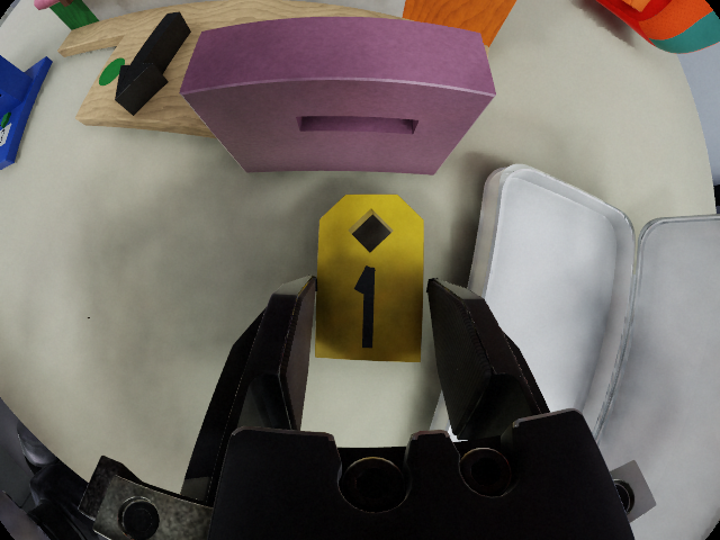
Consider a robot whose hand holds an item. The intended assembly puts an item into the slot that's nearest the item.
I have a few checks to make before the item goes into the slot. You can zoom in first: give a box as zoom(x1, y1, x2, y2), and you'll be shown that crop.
zoom(120, 30, 470, 380)
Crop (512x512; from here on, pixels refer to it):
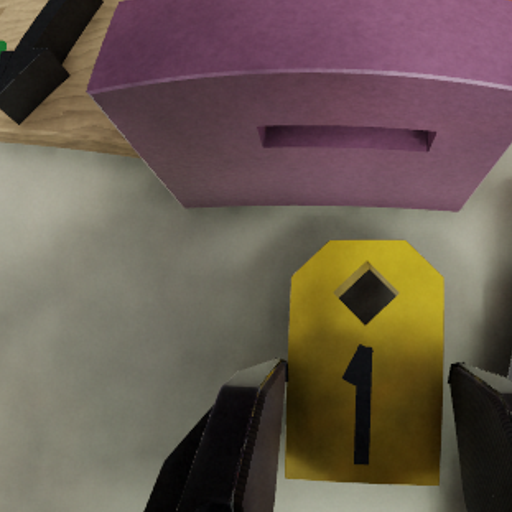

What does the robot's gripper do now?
Roll the item 9° clockwise, as seen from its back end. Shift the item 0.005 m to the left and 0.020 m nearer to the camera. Then guide it straight in.

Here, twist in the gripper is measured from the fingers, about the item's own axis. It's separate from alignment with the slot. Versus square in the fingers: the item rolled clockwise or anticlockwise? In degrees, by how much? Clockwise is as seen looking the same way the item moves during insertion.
anticlockwise, 9°

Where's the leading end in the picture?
(368, 244)

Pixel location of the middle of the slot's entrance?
(346, 137)

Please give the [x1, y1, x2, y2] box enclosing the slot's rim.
[256, 126, 437, 152]

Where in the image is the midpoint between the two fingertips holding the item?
(364, 379)

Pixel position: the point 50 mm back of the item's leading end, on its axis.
(363, 451)

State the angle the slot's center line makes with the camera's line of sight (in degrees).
59°

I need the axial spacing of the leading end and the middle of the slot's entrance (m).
0.018 m

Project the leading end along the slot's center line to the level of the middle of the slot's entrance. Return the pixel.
(368, 177)
